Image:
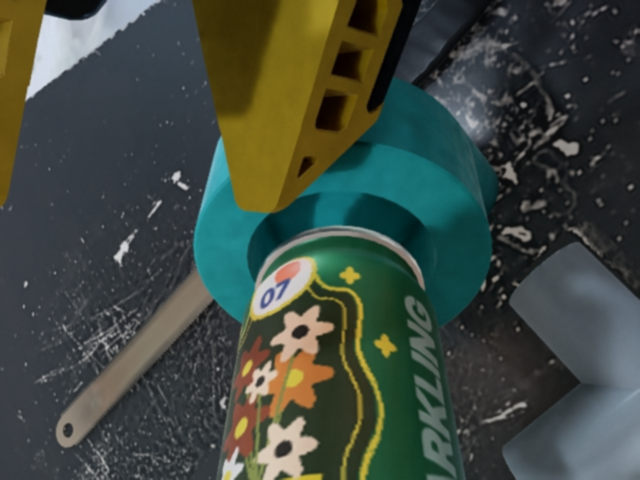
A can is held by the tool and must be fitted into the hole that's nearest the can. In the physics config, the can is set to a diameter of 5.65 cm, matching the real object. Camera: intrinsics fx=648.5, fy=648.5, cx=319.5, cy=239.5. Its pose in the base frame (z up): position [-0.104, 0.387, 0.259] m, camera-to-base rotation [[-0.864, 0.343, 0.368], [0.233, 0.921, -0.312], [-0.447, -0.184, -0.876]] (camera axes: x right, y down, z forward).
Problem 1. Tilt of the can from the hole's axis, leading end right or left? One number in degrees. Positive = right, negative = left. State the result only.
-0.9
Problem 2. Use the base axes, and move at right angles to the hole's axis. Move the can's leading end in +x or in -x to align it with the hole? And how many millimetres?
-x, 2.0 mm
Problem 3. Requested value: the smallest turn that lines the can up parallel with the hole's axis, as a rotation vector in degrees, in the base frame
[-5, 2, -3]
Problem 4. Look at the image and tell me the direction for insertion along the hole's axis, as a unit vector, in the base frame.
[0.00, -0.85, -0.52]
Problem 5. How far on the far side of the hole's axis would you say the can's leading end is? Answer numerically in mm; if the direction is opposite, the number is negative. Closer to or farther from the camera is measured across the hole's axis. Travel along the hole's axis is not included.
3.3
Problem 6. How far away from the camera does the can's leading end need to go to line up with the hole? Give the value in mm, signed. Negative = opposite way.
-3.3
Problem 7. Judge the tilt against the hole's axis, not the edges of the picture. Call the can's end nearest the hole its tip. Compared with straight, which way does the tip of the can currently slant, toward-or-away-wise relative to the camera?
Away from the camera
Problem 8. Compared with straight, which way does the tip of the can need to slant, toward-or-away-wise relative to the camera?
Toward the camera
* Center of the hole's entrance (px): (341, 264)
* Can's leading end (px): (339, 293)
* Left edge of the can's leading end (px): (255, 292)
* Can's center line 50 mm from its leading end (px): (340, 426)
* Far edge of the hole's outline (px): (340, 324)
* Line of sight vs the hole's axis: 45.6 degrees
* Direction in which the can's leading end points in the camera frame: [0.02, -0.60, 0.80]
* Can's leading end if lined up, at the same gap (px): (340, 286)
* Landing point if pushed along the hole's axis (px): (339, 271)
